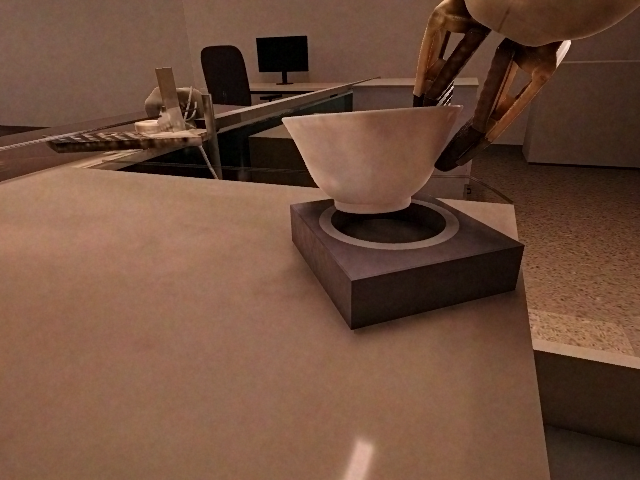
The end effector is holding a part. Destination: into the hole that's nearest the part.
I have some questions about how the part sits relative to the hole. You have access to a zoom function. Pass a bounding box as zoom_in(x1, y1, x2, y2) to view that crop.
zoom_in(260, 10, 500, 250)
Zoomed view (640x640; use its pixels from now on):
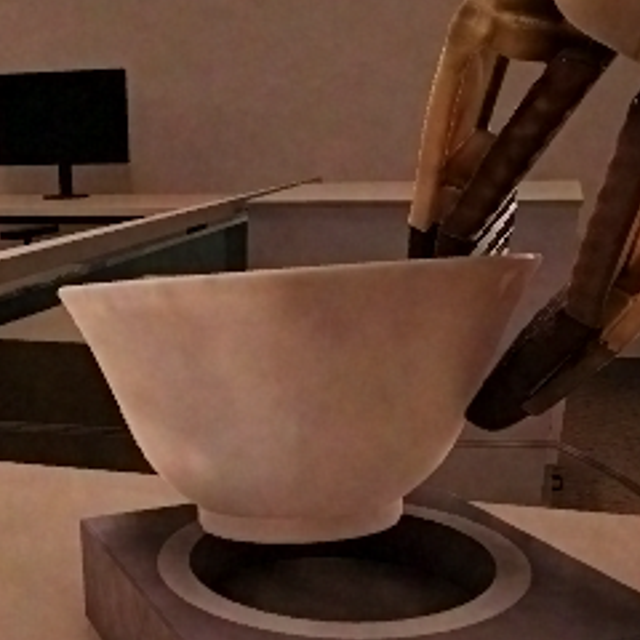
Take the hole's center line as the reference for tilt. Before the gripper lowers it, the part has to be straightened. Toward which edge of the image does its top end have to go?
Right
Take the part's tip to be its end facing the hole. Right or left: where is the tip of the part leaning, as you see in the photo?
right
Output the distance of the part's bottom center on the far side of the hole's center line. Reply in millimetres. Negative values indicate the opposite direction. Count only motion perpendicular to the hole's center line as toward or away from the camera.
+11.6
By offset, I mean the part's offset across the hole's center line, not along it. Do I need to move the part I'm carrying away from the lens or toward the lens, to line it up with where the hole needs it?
I need to move it toward the lens.
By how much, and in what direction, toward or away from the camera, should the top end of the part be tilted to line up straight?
7.9° toward the camera
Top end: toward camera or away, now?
away
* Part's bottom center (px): (299, 520)
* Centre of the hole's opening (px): (339, 557)
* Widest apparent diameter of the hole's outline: 308 px
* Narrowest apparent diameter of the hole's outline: 115 px
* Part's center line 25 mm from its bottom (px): (297, 432)
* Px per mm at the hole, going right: 3.7
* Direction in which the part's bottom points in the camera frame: [0.07, 0.95, 0.29]
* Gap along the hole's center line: 6.2 mm
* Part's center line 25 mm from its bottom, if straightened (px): (302, 435)
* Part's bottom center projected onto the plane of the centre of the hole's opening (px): (298, 540)
